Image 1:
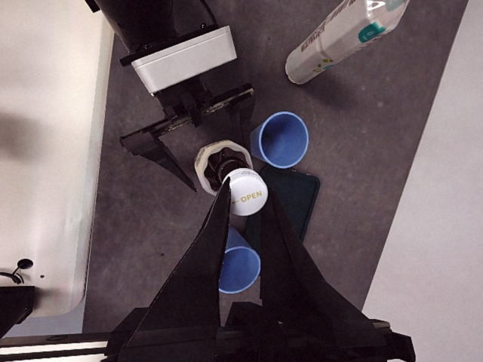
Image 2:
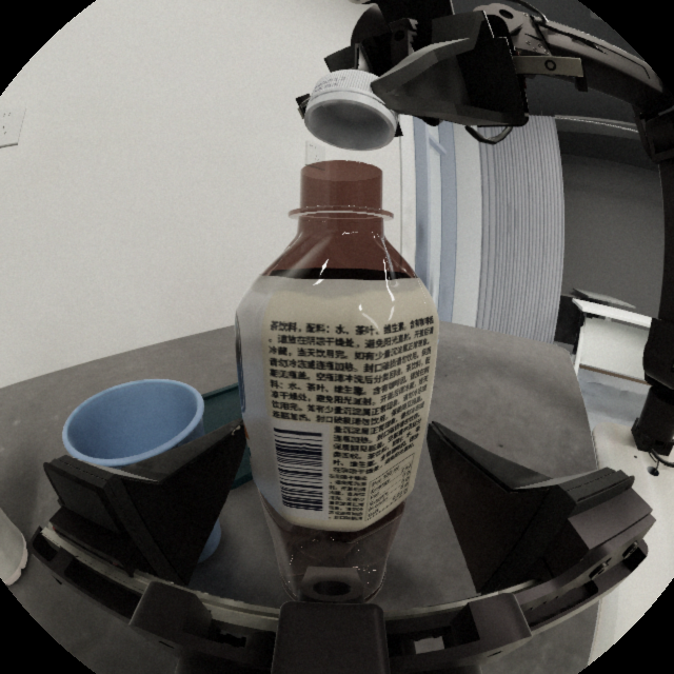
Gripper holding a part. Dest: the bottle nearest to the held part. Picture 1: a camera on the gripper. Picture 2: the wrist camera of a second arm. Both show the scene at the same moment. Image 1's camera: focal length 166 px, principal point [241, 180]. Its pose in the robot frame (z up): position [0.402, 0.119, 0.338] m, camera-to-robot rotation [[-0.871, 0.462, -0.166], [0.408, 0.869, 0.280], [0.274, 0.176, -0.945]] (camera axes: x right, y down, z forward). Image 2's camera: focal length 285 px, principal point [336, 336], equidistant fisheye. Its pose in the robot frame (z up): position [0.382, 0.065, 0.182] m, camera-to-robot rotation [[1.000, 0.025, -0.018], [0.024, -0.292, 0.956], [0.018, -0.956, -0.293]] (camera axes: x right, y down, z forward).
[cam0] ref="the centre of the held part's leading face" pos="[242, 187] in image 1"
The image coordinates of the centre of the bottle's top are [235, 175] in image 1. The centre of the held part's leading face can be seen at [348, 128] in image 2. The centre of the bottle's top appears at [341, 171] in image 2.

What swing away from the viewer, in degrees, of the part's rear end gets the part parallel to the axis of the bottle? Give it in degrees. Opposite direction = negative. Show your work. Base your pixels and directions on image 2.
Leading end at [348, 128]
10 mm back along its center line: [354, 107]
If it were straight, that would be at [349, 103]
The difference has a component of 2.4 px away from the viewer
At about 1.32 px/mm, that's 2.4 / 1.32 = 1.8 mm
Its rear end leans asin(1.8 / 10) = 10° that way, so its leading end points toward the viewer
So: -10
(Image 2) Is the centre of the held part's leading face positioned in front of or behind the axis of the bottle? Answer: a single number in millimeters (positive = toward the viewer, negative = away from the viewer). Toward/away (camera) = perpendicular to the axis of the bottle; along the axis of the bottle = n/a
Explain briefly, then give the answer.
Image 2: leading end at [348, 128], bottle at [341, 171]
Image 1: leading end at [242, 187], bottle at [235, 175]
Let g be the gap along the axis, d the offset away from image 2's camera, and s the offset to the right in image 2
s ≈ 1.9 mm
In image 2 it looks 15.4 mm out along the axis: 0.96 g - 0.28 d = 15.4
In image 1 it looks 8.5 mm out along the axis: 0.28 g + 0.81 d - 0.51 s = 8.5
Solving: g = 17.7 mm, d = 5.6 mm
So: -5.6
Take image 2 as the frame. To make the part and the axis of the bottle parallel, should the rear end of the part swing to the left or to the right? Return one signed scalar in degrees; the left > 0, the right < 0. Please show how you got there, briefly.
Leading end at [348, 128]
10 mm back along its center line: [354, 107]
If it were straight, that would be at [349, 103]
The difference has a component of 5.4 px to the right
At about 3.0 px/mm, that's 5.4 / 3.0 = 1.8 mm
Its rear end leans asin(1.8 / 10) = 10° that way, so its leading end points to the left
So: +10
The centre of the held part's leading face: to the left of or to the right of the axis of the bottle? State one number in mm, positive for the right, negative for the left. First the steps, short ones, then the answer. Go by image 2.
Leading end at [348, 128], bottle at [341, 171]
Gap along the axis ≈ 17.6 mm
Pushed straight on, it lands at [348, 176]
Its miss has a component of 6.3 px to the right
Scale that way ≈ 3.27 px/mm
Offset = 6.3 / 3.27 = 1.9 mm
So: +1.9
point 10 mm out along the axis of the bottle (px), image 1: [238, 177]
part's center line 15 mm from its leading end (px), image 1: [246, 197]
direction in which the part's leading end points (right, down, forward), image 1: [-0.18, -0.41, 0.89]
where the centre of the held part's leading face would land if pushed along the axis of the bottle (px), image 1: [236, 182]
